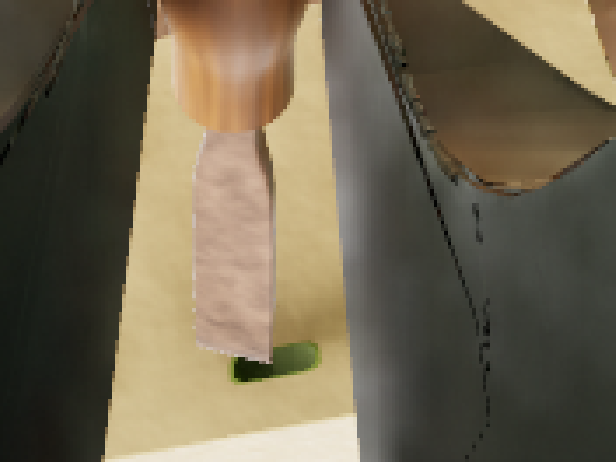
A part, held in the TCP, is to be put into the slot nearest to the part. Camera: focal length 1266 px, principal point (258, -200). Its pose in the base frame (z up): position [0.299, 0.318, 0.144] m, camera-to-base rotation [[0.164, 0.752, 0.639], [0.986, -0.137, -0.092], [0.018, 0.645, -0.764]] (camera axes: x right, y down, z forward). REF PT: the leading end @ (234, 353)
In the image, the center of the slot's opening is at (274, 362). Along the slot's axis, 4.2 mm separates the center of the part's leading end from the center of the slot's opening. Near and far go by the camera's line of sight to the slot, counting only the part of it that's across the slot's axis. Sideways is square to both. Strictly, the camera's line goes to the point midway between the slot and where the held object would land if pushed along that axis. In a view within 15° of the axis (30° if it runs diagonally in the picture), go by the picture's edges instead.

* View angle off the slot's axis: 29°
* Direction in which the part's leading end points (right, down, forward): [-0.02, 0.77, 0.64]
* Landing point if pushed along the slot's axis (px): (241, 365)
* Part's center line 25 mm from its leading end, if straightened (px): (191, 278)
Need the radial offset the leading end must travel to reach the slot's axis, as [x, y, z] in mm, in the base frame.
[-0.5, 5.8, 0.3]
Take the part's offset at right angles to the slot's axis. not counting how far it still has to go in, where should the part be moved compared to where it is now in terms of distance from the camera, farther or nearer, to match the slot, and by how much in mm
nearer, 3.0 mm
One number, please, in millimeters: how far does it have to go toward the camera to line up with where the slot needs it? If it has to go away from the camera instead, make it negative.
+3.0 mm
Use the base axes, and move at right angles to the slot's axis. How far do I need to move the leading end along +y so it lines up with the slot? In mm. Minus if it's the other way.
5.8
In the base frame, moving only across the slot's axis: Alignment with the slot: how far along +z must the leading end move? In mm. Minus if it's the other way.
0.3
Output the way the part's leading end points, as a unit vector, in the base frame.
[0.98, -0.18, 0.01]
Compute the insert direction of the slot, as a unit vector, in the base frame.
[1.00, 0.09, 0.00]
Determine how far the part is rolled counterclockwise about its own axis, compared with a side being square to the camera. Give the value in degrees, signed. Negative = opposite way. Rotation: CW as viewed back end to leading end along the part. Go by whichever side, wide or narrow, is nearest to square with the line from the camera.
-14
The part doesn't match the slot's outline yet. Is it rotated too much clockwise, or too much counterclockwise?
It's rotated too much clockwise.
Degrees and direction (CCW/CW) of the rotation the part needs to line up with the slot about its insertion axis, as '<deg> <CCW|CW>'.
17 CCW
